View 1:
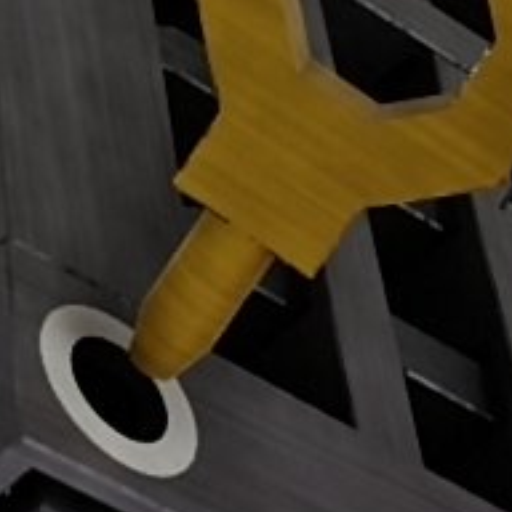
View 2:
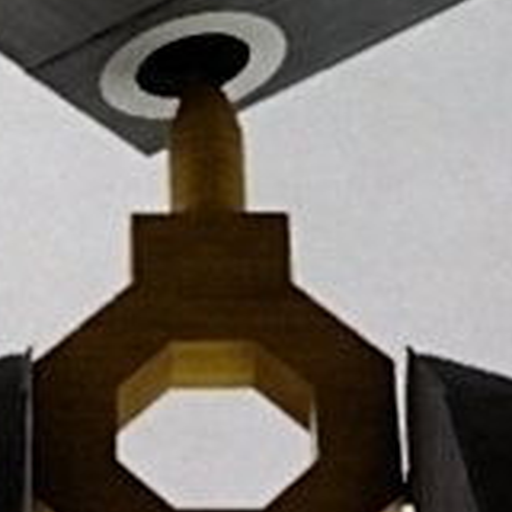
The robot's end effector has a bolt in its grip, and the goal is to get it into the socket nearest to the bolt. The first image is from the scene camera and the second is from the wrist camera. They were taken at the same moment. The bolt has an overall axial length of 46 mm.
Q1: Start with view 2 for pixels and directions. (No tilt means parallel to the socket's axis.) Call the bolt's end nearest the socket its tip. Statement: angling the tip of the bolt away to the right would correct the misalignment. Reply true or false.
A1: false

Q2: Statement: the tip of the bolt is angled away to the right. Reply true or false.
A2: true

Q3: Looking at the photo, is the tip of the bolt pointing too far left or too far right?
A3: It's pointing too far right.

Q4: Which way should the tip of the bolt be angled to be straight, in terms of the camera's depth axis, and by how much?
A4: Toward the camera, 11.5°
